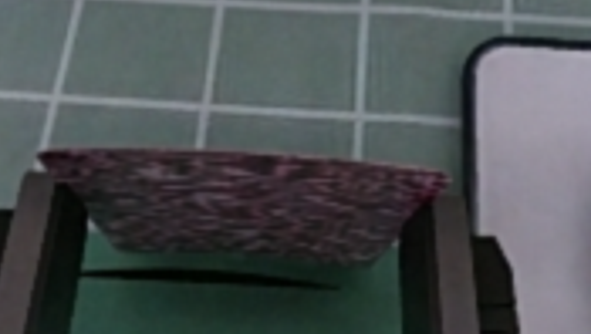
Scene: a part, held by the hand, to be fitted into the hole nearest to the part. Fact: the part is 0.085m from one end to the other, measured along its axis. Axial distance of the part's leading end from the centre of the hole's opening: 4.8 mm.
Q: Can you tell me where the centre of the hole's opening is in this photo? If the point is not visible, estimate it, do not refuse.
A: [193, 275]
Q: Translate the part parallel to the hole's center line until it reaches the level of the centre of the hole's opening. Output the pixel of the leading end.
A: [245, 263]
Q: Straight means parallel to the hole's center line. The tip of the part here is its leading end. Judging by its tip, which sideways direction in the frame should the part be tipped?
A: Right
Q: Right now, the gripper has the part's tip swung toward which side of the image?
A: Left
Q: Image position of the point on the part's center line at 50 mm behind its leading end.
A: [245, 212]
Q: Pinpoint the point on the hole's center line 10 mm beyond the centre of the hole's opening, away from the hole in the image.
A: [189, 264]
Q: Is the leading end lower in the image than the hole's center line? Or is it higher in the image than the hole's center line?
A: Higher
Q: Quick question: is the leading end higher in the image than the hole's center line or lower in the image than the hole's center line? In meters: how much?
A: Higher, 0.0029 m
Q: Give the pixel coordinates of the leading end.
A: [244, 257]
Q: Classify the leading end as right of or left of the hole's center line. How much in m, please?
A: Right, 0.0118 m
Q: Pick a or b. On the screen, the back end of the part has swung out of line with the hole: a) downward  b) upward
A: a
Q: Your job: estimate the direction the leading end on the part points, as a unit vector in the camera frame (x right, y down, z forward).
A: [-0.04, 0.39, 0.92]
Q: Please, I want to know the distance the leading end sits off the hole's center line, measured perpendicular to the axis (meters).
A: 0.0121 m
